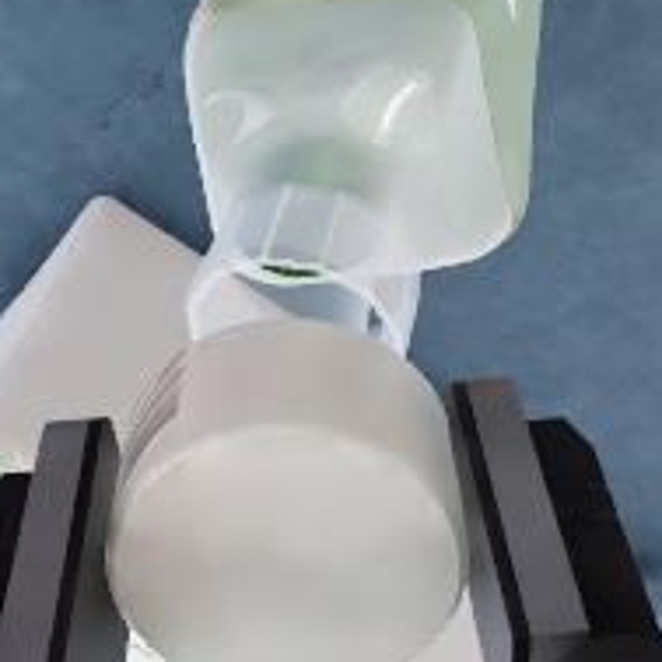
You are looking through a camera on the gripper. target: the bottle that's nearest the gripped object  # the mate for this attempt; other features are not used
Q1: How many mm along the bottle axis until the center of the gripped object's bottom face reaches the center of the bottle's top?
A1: 34.1 mm
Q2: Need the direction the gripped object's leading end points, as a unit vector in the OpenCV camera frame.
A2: [0.02, -0.50, 0.87]
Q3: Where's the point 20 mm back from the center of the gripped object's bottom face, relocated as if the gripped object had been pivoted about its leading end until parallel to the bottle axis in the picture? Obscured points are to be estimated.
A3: (245, 609)
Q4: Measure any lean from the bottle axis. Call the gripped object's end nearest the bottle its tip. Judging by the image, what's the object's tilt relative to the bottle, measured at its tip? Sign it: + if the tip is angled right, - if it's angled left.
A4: -9°
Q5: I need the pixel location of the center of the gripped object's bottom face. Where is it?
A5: (288, 462)
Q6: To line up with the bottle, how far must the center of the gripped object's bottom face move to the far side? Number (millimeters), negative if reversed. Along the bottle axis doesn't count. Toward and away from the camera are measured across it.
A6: 17.7
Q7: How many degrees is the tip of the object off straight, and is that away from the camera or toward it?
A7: 19°, away from the camera
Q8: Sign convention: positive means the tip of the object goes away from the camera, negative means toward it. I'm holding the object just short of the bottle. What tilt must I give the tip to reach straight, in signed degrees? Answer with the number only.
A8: -19
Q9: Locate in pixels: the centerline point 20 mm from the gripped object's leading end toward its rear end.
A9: (286, 576)
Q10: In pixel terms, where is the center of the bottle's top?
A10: (293, 340)
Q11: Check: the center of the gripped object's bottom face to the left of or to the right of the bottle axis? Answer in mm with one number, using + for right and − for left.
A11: 4.0
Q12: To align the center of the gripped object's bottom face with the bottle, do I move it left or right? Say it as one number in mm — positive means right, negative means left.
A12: -4.0
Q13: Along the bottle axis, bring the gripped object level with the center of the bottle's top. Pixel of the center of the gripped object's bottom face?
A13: (345, 266)
